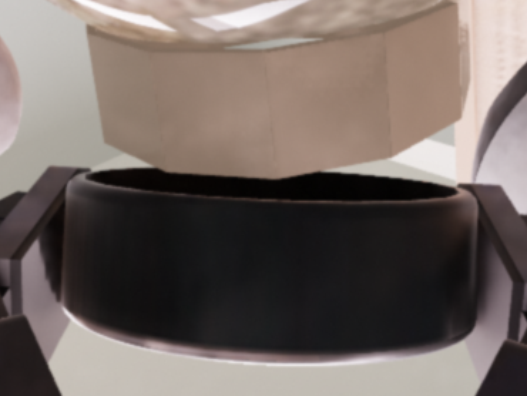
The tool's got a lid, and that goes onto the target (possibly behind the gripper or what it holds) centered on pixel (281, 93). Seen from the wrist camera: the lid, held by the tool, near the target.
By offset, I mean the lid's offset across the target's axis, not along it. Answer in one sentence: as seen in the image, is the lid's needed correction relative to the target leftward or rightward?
Its needed correction is rightward.
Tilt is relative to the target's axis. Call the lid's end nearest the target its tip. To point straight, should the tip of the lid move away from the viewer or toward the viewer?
toward
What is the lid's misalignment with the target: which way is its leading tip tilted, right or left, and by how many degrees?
Right, 7 degrees
